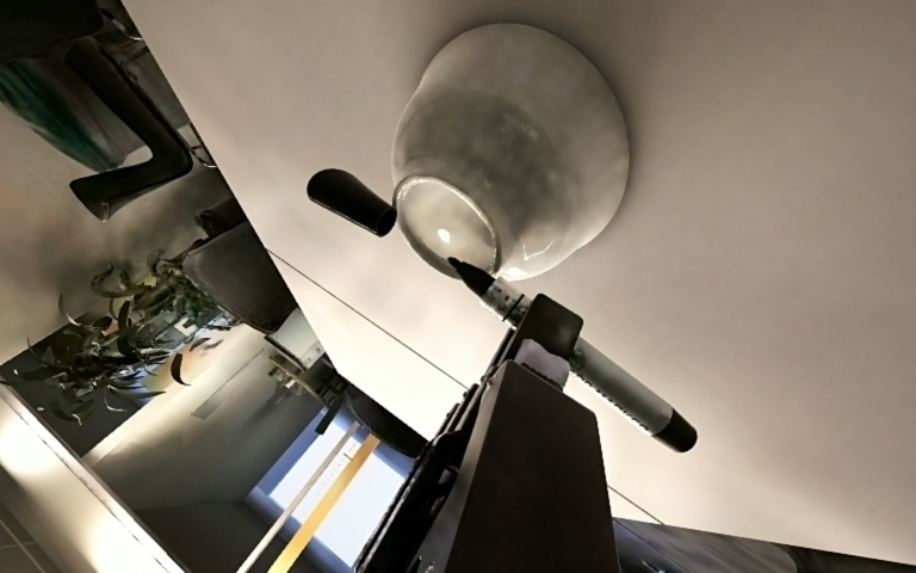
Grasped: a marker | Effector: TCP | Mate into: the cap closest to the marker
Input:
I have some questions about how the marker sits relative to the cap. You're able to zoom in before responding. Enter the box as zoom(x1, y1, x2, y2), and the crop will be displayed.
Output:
zoom(360, 150, 560, 350)
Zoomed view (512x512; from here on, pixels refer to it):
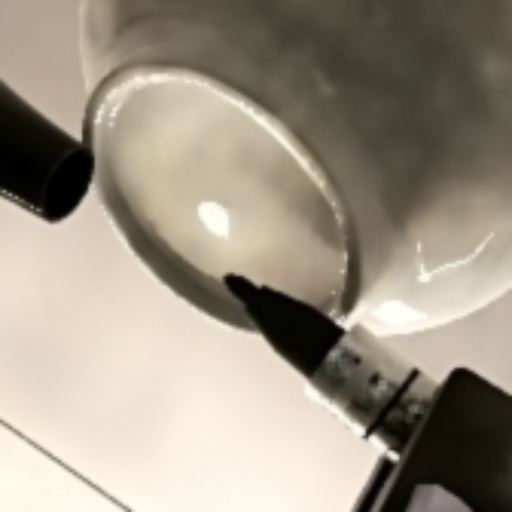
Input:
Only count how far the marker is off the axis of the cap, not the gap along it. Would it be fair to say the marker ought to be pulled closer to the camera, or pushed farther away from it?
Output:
pulled
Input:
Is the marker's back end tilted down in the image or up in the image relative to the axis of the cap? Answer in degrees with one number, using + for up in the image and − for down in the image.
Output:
-8
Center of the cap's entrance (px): [68, 184]
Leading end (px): [224, 275]
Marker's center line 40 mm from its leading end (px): [405, 416]
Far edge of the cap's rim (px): [83, 193]
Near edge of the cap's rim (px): [51, 175]
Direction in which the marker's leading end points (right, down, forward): [-0.78, -0.61, 0.16]
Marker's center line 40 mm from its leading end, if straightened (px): [423, 389]
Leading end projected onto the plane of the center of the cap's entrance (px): [75, 190]
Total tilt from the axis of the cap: 8°
